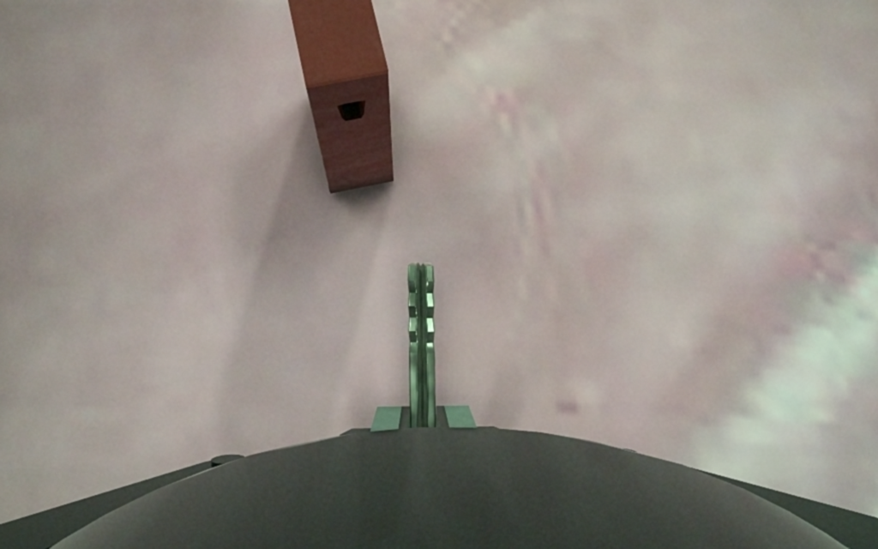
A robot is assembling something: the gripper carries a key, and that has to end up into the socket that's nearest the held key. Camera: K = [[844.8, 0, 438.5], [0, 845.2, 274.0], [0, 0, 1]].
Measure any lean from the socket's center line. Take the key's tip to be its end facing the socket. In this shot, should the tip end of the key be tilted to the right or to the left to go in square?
It should be tilted to the left.

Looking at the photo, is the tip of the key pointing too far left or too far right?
It's pointing too far right.

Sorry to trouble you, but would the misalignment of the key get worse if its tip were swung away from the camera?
No

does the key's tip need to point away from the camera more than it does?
yes

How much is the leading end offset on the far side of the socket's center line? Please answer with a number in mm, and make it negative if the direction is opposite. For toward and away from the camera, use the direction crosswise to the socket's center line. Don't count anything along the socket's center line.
3

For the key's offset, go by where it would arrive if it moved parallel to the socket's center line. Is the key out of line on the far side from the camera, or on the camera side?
On the far side from the camera, 3 mm.
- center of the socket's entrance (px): [352, 111]
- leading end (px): [420, 261]
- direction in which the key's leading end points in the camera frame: [-0.01, -1.00, -0.08]
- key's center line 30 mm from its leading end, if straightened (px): [455, 407]
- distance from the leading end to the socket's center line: 7 mm
